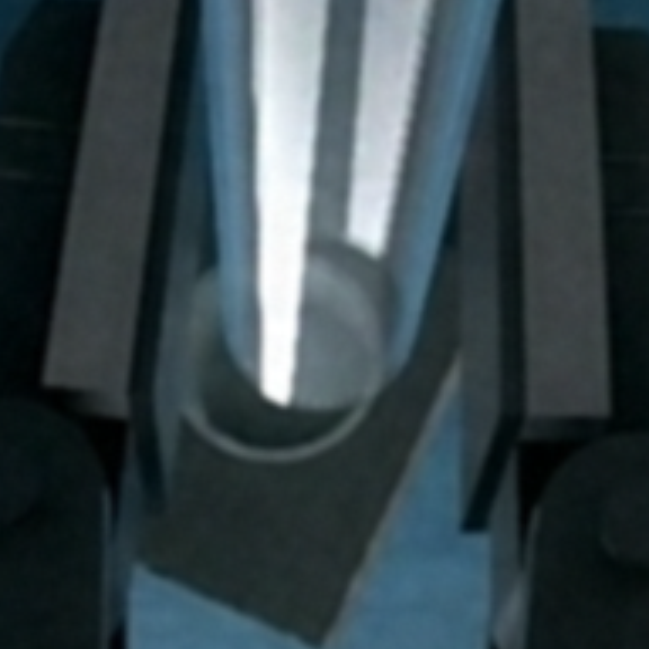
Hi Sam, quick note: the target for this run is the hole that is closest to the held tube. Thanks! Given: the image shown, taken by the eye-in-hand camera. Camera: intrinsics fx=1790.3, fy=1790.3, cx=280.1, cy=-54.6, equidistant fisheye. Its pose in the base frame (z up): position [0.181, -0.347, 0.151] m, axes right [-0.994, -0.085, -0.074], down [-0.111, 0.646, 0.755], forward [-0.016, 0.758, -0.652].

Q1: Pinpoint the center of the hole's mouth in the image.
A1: x=274, y=353

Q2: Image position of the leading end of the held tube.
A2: x=319, y=319

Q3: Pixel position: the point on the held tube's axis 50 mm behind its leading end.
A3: x=337, y=125

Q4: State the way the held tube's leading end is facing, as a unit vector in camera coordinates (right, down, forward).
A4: [-0.01, 0.49, 0.87]

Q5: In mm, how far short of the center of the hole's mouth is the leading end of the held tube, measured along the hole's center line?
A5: Hard to tell when looking along the axis: roughly 0 to 19 mm. A side view would settle it.

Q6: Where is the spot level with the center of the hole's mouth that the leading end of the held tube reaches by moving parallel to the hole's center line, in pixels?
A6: x=323, y=333

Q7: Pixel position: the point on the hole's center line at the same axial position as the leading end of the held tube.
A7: x=269, y=340

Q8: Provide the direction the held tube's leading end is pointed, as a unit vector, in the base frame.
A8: [-0.06, 0.98, -0.19]

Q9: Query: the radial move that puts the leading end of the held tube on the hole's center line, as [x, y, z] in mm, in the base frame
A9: [5.0, 1.4, 2.3]

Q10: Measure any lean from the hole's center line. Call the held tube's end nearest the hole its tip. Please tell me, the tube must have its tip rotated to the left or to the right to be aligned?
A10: To the right.

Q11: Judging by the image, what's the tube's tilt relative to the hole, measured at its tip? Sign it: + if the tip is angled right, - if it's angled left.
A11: -4°

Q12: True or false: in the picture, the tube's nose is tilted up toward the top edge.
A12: False

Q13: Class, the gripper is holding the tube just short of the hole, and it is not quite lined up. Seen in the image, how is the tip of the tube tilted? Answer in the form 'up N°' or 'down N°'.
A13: down 7°

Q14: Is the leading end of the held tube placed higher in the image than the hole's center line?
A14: yes

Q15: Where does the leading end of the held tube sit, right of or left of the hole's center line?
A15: right

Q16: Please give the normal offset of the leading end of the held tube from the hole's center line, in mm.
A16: 5.7 mm
